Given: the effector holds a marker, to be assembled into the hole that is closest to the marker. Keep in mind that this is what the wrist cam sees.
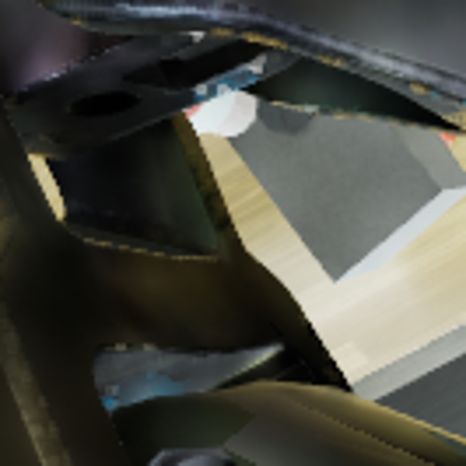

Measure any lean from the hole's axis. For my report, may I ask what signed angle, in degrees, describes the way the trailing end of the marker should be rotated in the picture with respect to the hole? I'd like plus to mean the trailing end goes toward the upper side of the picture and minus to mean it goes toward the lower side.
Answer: -9°
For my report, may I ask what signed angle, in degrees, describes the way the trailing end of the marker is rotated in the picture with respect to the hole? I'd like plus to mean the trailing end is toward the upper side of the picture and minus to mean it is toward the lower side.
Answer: +9°
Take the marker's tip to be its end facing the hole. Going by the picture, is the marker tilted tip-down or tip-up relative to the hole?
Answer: tip-down
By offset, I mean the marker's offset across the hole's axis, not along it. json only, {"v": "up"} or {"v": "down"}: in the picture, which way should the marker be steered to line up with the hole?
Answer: {"v": "up"}
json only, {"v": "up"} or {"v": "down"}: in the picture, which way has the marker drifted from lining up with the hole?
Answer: {"v": "down"}
